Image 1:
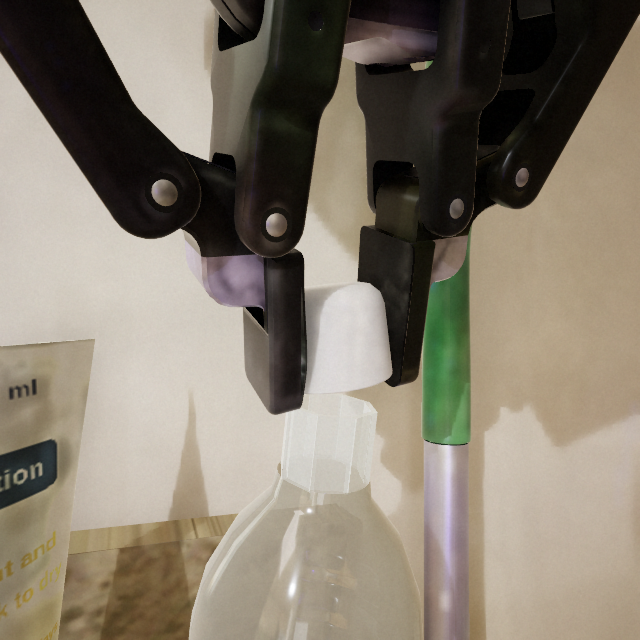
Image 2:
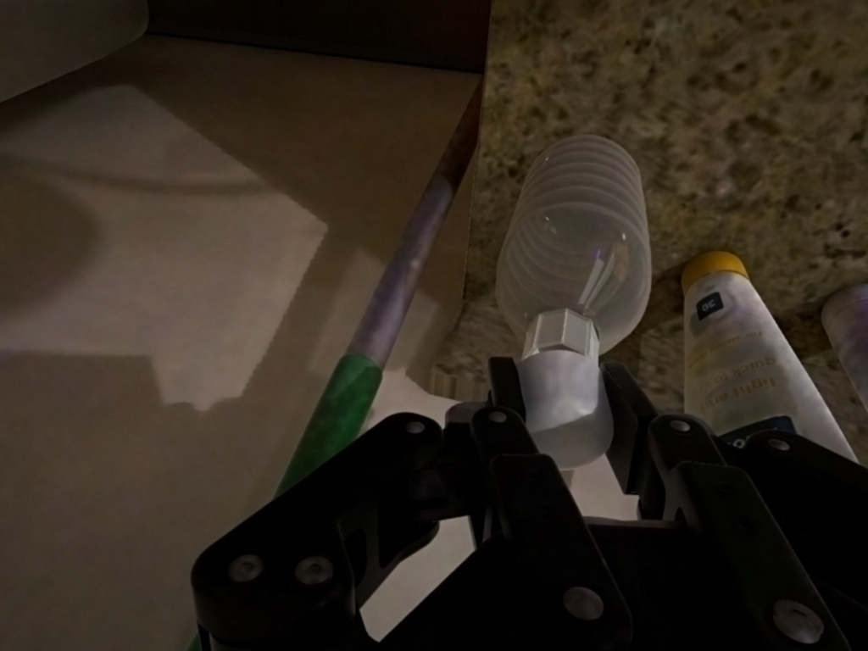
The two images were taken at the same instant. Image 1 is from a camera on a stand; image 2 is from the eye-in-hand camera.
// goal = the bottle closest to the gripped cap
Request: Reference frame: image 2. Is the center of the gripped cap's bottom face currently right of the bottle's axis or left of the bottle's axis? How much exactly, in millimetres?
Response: Left, 0.5 mm
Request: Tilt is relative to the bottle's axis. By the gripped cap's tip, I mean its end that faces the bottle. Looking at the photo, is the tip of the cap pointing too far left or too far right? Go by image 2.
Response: It's pointing too far left.
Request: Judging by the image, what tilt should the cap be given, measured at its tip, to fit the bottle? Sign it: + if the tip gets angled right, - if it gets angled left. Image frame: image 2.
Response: 12.1°
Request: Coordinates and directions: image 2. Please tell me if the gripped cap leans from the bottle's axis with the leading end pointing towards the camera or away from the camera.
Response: Towards
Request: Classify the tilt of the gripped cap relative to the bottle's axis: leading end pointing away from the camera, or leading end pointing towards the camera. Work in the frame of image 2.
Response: Towards
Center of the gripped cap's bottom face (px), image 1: x=334, y=377
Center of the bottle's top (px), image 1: x=331, y=403
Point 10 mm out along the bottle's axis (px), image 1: x=335, y=364
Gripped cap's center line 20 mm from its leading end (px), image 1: x=326, y=299
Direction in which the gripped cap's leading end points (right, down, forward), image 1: [0.11, 0.99, 0.12]
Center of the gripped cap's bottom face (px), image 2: x=554, y=385
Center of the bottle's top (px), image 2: x=558, y=370
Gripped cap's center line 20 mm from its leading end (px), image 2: x=563, y=437
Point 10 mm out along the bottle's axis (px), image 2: x=555, y=391
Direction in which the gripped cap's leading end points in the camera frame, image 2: [0.05, -0.62, 0.79]
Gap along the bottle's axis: 6.5 mm
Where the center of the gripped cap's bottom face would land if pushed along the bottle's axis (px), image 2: x=556, y=371
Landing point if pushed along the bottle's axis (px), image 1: x=332, y=403
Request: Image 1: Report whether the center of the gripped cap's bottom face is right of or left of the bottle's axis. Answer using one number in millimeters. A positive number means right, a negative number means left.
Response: 0.1
